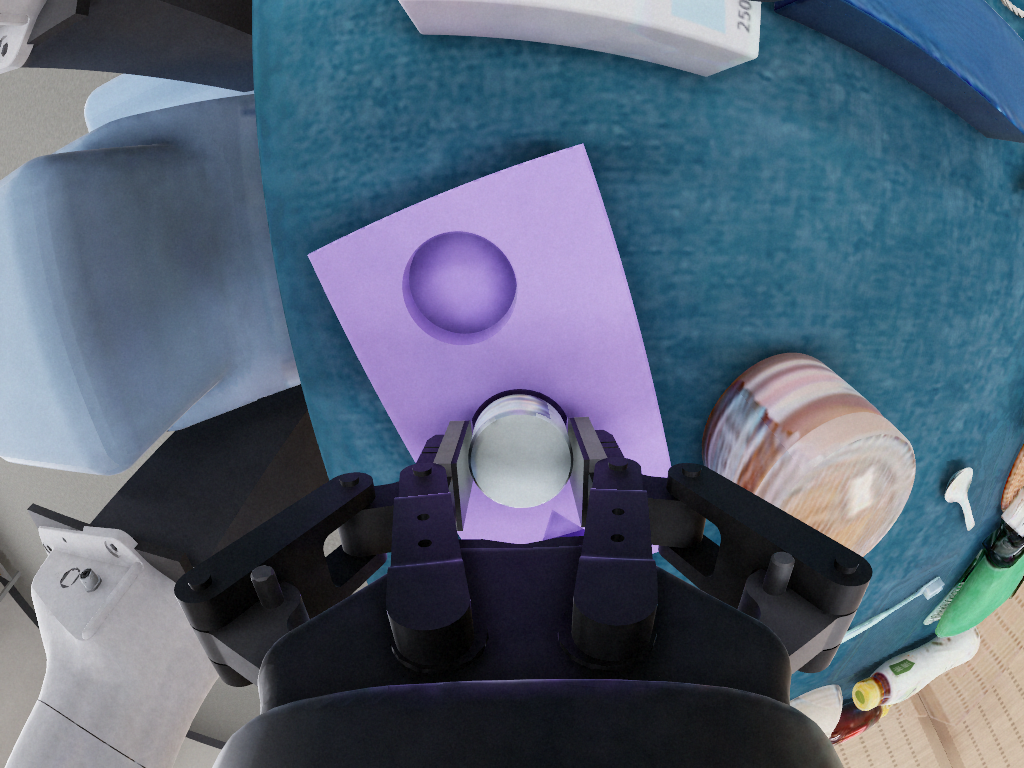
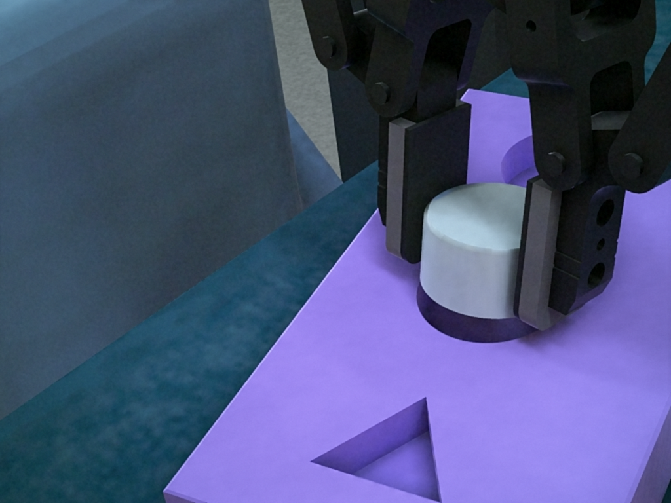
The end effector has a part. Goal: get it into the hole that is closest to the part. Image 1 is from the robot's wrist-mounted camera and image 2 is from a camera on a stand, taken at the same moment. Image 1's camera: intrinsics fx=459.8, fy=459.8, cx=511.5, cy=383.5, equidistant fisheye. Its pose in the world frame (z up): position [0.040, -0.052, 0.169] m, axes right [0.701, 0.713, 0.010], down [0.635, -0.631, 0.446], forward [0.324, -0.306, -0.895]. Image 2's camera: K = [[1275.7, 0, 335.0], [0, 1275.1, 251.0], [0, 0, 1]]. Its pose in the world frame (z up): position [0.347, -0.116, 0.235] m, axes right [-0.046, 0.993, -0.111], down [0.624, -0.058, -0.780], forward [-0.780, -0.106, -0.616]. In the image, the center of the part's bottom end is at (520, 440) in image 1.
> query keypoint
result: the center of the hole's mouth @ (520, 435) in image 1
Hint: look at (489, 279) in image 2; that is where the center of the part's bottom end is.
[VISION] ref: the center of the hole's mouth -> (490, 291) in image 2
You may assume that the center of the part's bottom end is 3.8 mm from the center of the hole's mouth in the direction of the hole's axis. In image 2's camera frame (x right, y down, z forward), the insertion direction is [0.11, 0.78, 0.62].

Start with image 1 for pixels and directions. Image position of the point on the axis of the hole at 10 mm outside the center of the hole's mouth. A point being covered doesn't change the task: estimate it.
(521, 450)
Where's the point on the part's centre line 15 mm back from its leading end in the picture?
(521, 459)
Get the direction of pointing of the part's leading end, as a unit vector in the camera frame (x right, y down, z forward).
[0.00, -0.27, 0.96]
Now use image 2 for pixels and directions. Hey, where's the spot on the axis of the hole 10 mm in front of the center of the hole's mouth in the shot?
(488, 260)
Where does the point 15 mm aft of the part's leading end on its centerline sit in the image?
(494, 226)
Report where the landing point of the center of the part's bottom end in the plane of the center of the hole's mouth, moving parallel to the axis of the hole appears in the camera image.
(489, 291)
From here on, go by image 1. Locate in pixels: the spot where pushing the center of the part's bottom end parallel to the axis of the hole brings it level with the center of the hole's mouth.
(520, 435)
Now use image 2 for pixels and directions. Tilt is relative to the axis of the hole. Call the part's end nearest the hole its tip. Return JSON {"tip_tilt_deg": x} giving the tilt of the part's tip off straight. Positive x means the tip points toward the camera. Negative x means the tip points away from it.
{"tip_tilt_deg": 8}
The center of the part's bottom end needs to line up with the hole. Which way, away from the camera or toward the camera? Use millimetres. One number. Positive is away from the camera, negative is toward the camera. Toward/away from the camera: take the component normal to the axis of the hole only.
0.0
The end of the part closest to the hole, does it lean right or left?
It leans left.
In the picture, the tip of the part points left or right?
left
